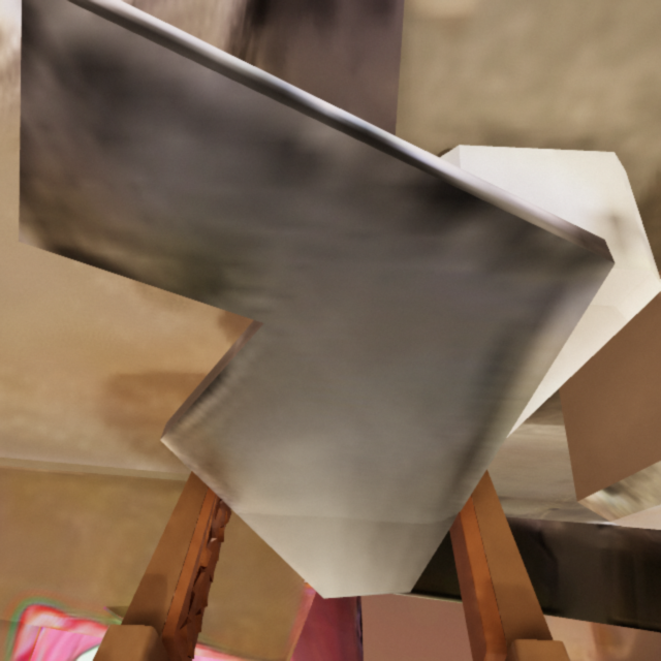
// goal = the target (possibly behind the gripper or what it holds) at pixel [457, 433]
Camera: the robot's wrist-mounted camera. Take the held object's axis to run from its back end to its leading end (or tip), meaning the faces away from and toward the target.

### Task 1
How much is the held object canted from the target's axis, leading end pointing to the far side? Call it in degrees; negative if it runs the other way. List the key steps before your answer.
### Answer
Leading end at (328, 510)
10 mm back along its center line: (324, 558)
If it were straight, that would be at (323, 559)
The difference has a component of 1.1 px to the near side
At about 0.73 px/mm, that's 1.1 / 0.73 = 1.5 mm
Its back end leans asin(1.5 / 10) = 9° that way, so its leading end points to the far side
Answer: 9

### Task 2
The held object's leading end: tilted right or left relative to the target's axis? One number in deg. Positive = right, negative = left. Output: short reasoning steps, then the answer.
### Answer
Leading end at (328, 510)
10 mm back along its center line: (324, 558)
If it were straight, that would be at (323, 559)
The difference has a component of 1.1 px right
At about 4.62 px/mm, that's 1.1 / 4.62 = 0.2 mm
Its back end leans asin(0.2 / 10) = 1° that way, so its leading end points left
Answer: -1

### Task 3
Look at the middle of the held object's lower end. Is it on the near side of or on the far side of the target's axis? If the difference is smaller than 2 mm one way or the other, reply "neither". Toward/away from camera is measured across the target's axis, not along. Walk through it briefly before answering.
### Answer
Leading end at (328, 510), target at (457, 433)
Gap along the axis ≈ 25.4 mm
Pushed straight on, it lands at (337, 404)
Its miss has a component of 23.2 px to the near side
Scale that way ≈ 1.27 px/mm
Offset = 23.2 / 1.27 = 18.3 mm
Answer: near side

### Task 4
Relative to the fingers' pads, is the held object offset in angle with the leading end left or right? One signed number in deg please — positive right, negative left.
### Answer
3
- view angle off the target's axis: 72°
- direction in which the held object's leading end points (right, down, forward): [0.09, -0.78, 0.62]
